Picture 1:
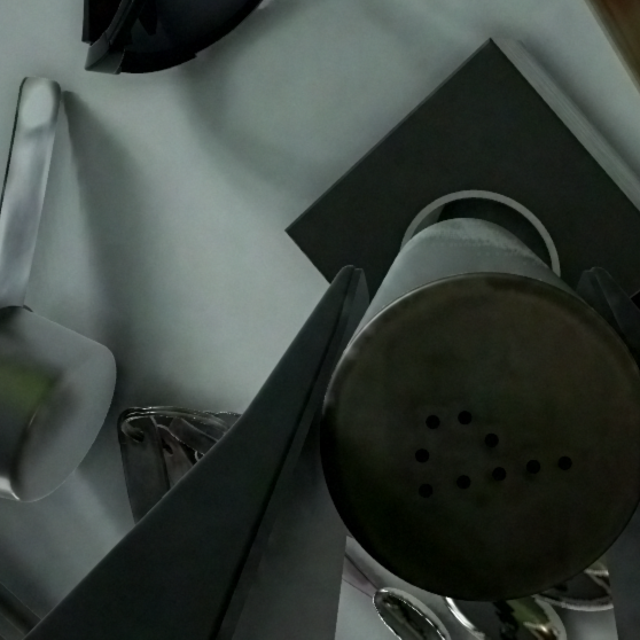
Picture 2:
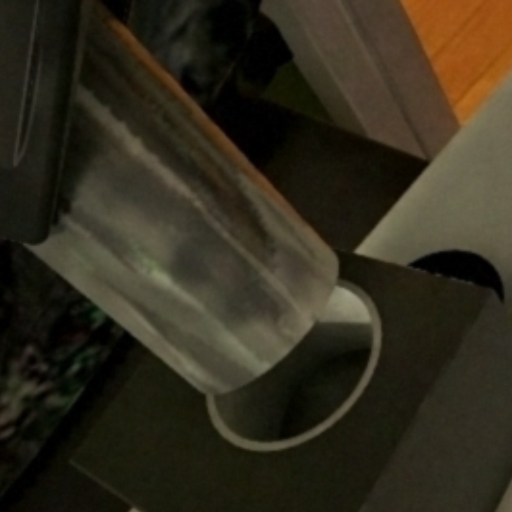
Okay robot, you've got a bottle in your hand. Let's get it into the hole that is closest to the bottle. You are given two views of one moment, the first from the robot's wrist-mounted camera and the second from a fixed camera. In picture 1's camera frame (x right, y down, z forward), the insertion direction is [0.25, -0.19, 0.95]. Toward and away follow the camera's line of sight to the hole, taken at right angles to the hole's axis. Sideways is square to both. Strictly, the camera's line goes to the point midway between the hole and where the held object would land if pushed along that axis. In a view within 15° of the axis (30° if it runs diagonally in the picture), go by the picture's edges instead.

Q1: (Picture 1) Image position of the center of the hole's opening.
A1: (477, 271)
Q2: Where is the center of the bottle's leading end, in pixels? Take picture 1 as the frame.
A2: (465, 297)
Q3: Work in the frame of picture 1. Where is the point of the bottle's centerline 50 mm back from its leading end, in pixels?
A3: (475, 361)
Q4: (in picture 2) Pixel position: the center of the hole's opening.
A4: (290, 358)
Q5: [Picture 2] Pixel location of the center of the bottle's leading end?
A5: (263, 316)
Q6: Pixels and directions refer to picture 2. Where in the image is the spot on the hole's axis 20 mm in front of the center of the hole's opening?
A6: (228, 296)
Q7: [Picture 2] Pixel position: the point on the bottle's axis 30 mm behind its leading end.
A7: (130, 190)
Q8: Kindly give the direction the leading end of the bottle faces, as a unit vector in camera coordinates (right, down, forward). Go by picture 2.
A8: [0.59, 0.65, 0.48]
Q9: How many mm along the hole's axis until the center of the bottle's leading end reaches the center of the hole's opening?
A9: 12 mm
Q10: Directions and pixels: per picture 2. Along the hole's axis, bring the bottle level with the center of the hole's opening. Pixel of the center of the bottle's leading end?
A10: (299, 353)
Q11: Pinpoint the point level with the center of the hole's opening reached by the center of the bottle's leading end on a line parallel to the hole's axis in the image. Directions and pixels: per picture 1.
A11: (478, 279)
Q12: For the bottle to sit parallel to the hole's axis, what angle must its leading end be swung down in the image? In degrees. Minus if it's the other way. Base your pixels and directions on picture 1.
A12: -9
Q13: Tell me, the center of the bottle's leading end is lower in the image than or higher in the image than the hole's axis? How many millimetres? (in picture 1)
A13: Lower, 2 mm
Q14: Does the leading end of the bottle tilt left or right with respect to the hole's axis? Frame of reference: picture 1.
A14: Left
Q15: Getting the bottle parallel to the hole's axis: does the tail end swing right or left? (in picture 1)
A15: Left
